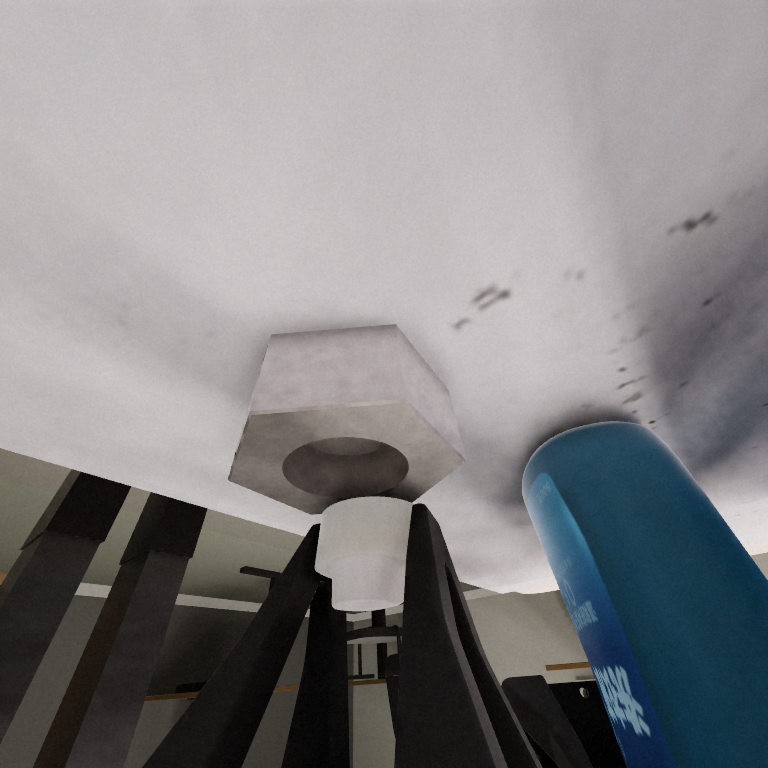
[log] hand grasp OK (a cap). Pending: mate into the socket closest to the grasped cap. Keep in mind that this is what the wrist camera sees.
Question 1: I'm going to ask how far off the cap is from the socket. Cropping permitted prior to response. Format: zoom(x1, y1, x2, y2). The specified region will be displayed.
zoom(230, 390, 510, 670)
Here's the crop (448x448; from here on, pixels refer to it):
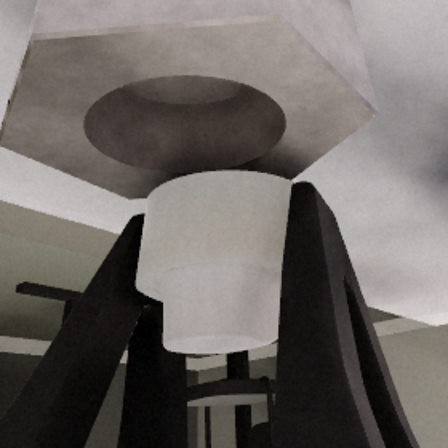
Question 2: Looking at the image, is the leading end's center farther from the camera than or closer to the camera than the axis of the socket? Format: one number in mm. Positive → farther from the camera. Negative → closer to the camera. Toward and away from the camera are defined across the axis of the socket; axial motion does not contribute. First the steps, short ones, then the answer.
Leading end at (229, 205), socket at (186, 130)
Gap along the axis ≈ 4.7 mm
Pushed straight in, it lands at (228, 181)
Its miss has a component of 51.4 px farther from the camera
Scale that way ≈ 2.41 px/mm
Offset = 51.4 / 2.41 = 21.3 mm
Answer: +21.3
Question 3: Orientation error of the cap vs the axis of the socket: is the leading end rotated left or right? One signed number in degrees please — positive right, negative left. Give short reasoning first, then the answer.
Leading end at (229, 205)
20 mm back along its center line: (229, 327)
If it were straight, that would be at (233, 327)
The difference has a component of 4.3 px left
At about 6.0 px/mm, that's 4.3 / 6.0 = 0.7 mm
Its back end leans asin(0.7 / 20) = 2° that way, so its leading end points right
Answer: +2
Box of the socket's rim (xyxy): [83, 75, 286, 172]
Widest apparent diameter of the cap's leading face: 165 px
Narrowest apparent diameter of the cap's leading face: 62 px
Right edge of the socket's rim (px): (285, 127)
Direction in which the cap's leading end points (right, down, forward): [-0.02, -0.73, 0.68]
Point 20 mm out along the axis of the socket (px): (183, 260)
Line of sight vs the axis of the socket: 62 deg
